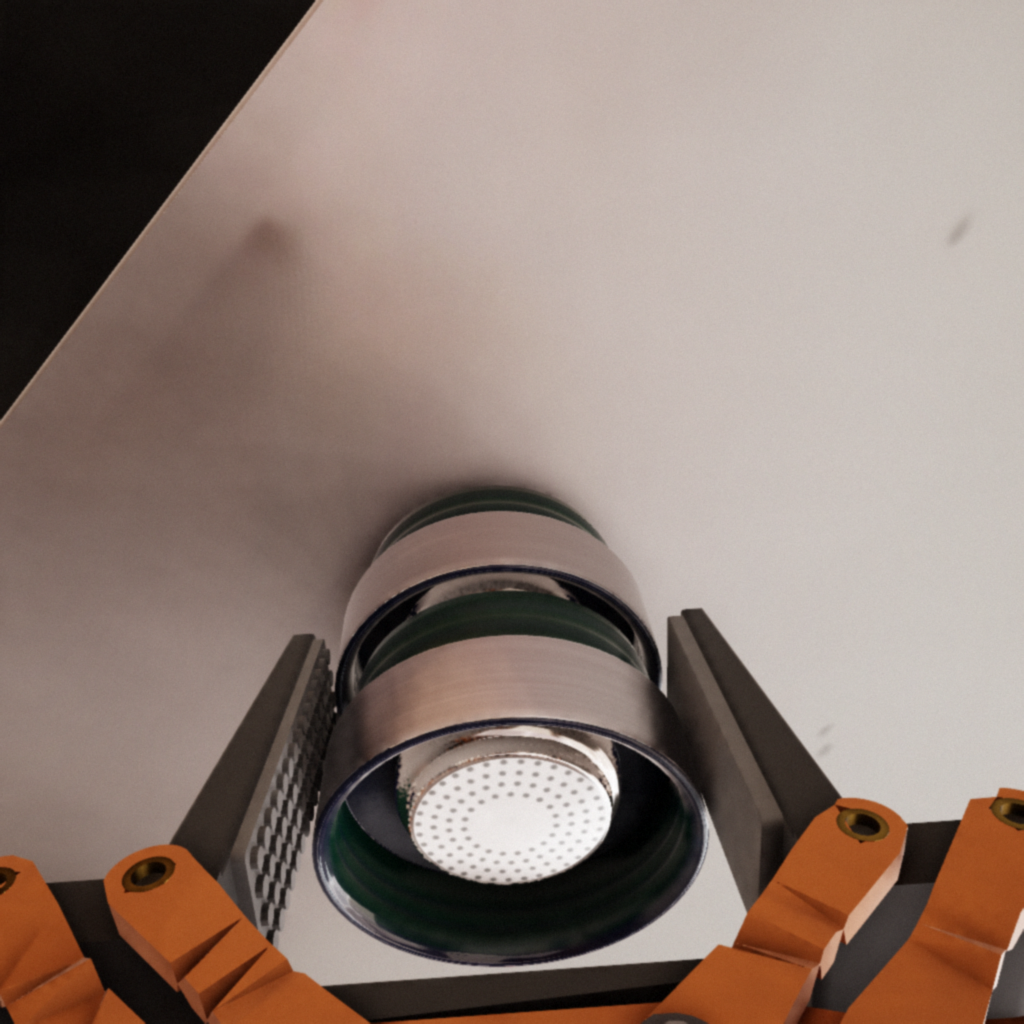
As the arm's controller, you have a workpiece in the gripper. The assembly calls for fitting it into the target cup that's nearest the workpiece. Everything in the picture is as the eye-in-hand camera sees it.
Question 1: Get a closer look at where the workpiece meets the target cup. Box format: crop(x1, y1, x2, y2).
crop(210, 360, 800, 950)
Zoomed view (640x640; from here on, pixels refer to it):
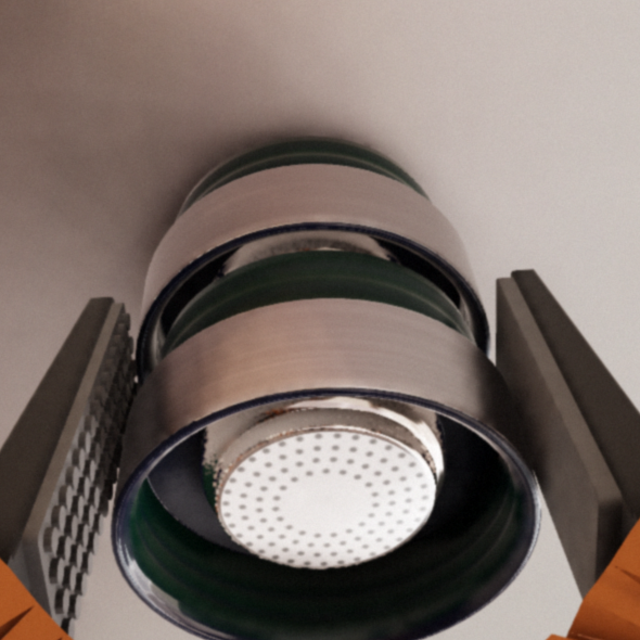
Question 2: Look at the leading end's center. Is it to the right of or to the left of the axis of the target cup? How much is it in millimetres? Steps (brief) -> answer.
Leading end at (318, 370), target cup at (314, 366)
Gap along the axis ≈ 0.9 mm
Pushed straight in, it lands at (317, 367)
Its miss has a component of 2.9 px to the right
Scale that way ≈ 5.22 px/mm
Offset = 2.9 / 5.22 = 0.6 mm
Final answer: 0.6 mm right
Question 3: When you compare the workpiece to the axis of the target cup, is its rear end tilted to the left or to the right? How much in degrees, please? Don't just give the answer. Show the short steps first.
Leading end at (318, 370)
30 mm back along its center line: (325, 503)
If it were straight, that would be at (328, 501)
The difference has a component of 2.4 px to the left
At about 6.07 px/mm, that's 2.4 / 6.07 = 0.4 mm
Its rear end leans asin(0.4 / 30) = 1° that way, so its leading end points to the right
Final answer: 1 deg left
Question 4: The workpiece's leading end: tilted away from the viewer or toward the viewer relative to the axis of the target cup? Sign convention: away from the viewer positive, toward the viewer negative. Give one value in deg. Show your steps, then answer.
If it were straight, the workpiece would be seen about 45° from end-on
It's seen about 46° from end-on
Its rear end leans 46 - 45 = 1° away from the viewer, so its leading end points toward the viewer
Final answer: -1
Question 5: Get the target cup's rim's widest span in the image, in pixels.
337
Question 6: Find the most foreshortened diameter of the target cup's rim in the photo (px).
246
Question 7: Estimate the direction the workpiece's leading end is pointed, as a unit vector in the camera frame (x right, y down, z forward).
[-0.05, -0.55, 0.83]
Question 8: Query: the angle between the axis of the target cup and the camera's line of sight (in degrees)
45
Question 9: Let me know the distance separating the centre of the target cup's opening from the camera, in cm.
18.7 cm
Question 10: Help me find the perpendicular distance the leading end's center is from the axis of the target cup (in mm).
0.6
